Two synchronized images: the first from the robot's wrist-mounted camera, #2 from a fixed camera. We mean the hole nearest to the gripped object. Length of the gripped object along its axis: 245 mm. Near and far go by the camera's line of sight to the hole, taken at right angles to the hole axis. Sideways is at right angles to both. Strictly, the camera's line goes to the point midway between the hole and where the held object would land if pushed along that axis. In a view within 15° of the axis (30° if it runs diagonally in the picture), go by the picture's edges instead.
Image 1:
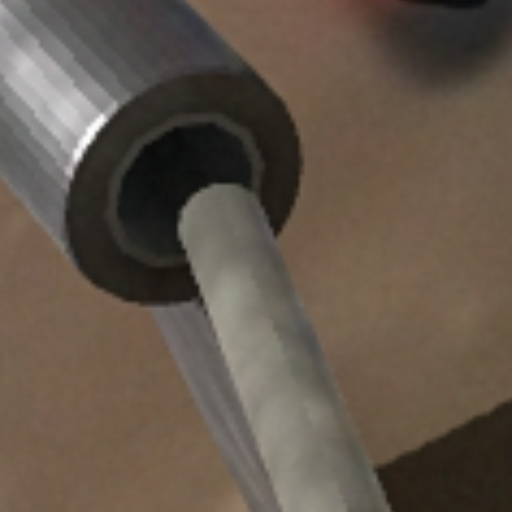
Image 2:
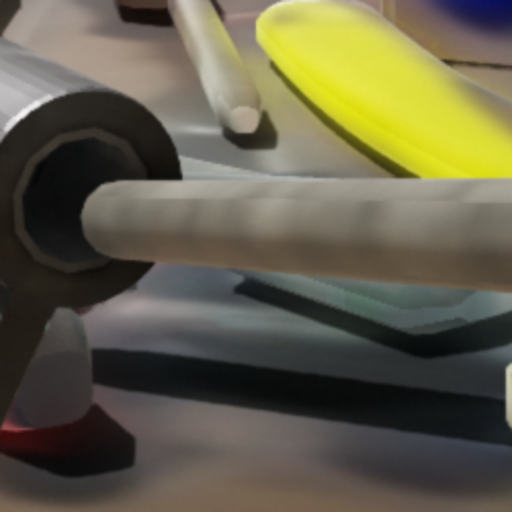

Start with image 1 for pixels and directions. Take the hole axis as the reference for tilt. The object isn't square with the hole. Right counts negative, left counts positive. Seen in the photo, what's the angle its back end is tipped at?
9°

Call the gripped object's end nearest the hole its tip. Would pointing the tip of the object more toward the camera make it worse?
No
